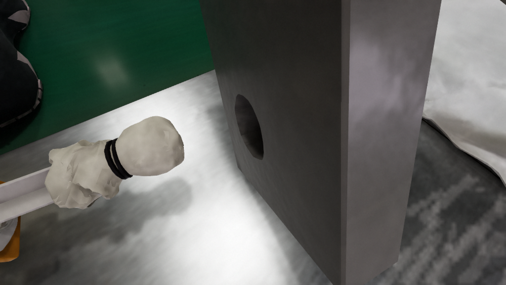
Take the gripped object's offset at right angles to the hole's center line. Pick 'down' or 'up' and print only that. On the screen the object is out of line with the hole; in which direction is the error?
up
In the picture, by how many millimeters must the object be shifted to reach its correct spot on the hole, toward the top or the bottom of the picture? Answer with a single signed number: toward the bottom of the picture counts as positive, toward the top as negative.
+3.9 mm
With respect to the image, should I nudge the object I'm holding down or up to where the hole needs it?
down
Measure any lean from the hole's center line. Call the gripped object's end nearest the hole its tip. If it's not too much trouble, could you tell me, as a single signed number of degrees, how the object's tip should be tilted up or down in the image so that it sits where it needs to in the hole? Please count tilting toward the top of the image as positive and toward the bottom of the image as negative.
-3°
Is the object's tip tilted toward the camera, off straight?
Yes.
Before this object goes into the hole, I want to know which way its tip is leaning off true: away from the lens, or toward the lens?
Toward the lens
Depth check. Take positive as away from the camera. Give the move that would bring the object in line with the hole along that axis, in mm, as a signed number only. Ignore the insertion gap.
-3.4
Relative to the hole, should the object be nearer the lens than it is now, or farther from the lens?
Nearer
